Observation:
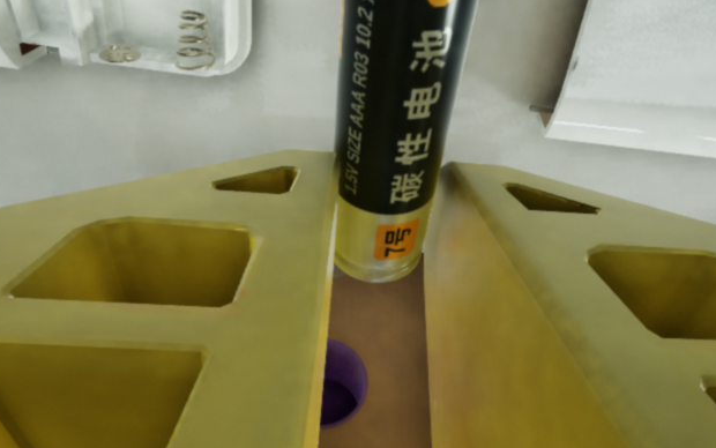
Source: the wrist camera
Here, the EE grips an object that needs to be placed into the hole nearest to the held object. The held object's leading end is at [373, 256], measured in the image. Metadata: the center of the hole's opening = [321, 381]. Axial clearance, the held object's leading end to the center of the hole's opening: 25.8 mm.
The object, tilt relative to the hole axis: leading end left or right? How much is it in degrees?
1° left
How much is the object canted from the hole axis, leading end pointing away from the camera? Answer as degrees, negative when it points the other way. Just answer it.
-9
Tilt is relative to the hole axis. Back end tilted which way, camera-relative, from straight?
Away from the camera.
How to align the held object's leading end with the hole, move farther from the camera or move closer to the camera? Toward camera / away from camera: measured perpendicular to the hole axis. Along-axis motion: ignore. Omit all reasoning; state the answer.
closer
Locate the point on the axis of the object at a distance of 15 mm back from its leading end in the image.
[388, 149]
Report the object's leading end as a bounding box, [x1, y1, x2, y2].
[328, 224, 417, 291]
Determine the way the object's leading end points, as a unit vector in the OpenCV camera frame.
[-0.07, 0.70, 0.72]
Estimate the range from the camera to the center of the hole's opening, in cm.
8.6 cm
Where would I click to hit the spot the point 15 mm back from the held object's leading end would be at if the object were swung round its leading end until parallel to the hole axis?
[384, 166]
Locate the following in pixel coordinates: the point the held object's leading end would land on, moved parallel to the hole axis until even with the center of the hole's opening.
[362, 350]
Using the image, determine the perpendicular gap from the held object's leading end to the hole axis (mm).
7.6
